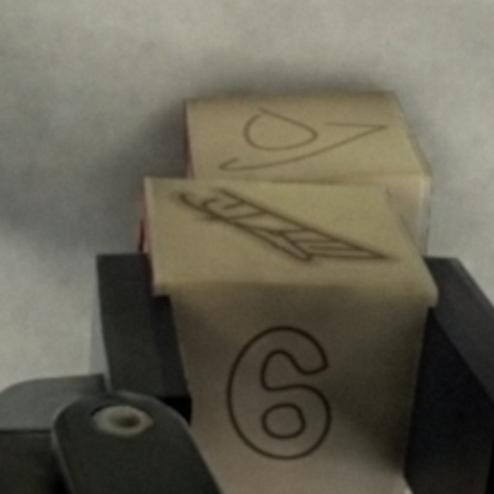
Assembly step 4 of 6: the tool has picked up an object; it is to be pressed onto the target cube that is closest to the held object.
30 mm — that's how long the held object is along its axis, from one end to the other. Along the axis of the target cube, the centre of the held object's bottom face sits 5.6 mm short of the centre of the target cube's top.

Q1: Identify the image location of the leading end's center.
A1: (251, 288)
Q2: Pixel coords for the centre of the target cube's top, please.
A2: (308, 281)
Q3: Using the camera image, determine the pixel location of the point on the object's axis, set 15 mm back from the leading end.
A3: (265, 343)
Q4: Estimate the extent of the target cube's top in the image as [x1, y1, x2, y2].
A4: [193, 174, 434, 378]
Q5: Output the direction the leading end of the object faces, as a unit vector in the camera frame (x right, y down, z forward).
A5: [0.06, -0.42, 0.91]
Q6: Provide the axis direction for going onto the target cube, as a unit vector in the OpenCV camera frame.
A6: [0.08, -0.48, 0.88]
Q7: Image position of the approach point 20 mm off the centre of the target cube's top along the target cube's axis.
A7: (328, 363)
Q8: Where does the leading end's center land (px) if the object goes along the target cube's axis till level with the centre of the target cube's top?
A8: (248, 267)
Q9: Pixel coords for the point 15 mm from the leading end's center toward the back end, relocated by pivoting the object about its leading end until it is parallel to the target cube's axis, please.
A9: (262, 350)
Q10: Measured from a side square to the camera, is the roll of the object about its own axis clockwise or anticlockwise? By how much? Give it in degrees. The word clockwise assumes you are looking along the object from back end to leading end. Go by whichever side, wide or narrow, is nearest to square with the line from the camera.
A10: 18° clockwise
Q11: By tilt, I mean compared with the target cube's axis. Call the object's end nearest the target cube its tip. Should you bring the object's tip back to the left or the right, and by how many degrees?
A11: The right, 2°
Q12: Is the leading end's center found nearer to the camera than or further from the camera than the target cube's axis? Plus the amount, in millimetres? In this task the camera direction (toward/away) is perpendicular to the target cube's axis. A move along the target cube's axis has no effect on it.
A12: 3.9 mm nearer
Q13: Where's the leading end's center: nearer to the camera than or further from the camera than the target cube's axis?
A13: Nearer
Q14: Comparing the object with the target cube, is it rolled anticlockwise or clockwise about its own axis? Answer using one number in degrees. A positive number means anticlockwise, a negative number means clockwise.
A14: -5
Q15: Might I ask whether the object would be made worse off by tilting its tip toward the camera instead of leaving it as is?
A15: No
